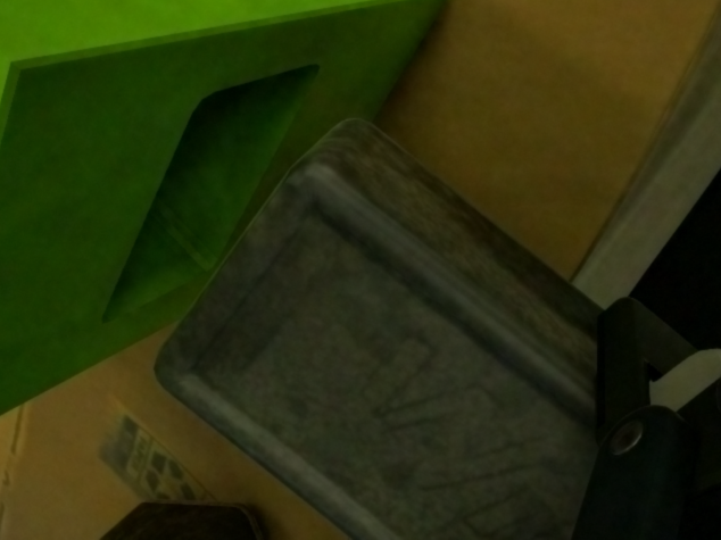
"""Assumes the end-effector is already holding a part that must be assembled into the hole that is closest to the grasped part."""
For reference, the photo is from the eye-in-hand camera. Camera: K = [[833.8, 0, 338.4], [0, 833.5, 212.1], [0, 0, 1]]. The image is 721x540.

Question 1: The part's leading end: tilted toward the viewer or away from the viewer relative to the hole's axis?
toward
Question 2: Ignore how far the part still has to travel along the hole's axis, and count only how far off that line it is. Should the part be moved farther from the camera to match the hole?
Yes
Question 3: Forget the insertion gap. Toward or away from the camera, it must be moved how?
Away from the camera
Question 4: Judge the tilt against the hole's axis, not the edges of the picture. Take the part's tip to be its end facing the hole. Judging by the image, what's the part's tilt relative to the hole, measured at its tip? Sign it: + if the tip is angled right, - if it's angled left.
-7°
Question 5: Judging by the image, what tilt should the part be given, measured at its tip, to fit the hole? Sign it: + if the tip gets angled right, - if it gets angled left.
7°
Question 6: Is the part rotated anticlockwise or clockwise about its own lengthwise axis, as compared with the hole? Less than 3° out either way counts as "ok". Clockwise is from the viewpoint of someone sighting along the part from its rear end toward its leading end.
clockwise
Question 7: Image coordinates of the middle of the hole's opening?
(207, 198)
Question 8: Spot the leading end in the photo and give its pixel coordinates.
(244, 235)
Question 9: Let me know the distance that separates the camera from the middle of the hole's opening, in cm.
14.9 cm
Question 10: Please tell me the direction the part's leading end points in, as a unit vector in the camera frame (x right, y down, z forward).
[-0.78, -0.63, -0.02]
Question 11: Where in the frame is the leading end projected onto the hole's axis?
(248, 240)
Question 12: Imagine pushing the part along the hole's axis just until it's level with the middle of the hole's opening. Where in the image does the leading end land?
(202, 192)
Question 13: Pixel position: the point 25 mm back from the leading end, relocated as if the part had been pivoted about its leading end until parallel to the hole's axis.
(347, 339)
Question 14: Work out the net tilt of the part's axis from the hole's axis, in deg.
17
